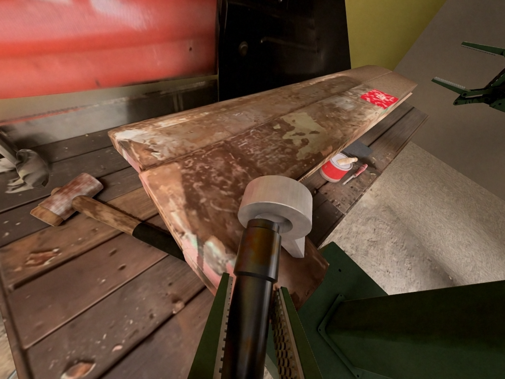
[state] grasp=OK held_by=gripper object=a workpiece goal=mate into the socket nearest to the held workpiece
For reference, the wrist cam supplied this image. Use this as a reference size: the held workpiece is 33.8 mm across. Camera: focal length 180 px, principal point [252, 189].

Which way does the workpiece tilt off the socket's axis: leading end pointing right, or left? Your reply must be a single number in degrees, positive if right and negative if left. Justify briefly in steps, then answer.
Leading end at [263, 224]
50 mm back along its center line: [253, 286]
If it were straight, that would be at [251, 285]
The difference has a component of 2.8 px right
At about 1.38 px/mm, that's 2.8 / 1.38 = 2.0 mm
Its back end leans asin(2.0 / 50) = 2° that way, so its leading end points left
Answer: -2

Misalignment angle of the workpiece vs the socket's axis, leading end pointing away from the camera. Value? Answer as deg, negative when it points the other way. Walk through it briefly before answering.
If it were straight, the workpiece would be seen about 62° from end-on
It's seen about 66° from end-on
Its back end leans 66 - 62 = 4° farther from the camera, so its leading end points closer to the camera
Answer: -4

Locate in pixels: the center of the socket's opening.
[273, 224]

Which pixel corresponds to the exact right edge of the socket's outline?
[292, 228]

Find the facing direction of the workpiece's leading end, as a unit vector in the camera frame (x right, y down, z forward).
[0.18, -0.80, 0.57]

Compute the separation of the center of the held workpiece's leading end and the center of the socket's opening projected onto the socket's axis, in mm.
2.2 mm

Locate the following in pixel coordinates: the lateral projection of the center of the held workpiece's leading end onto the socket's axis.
[272, 226]
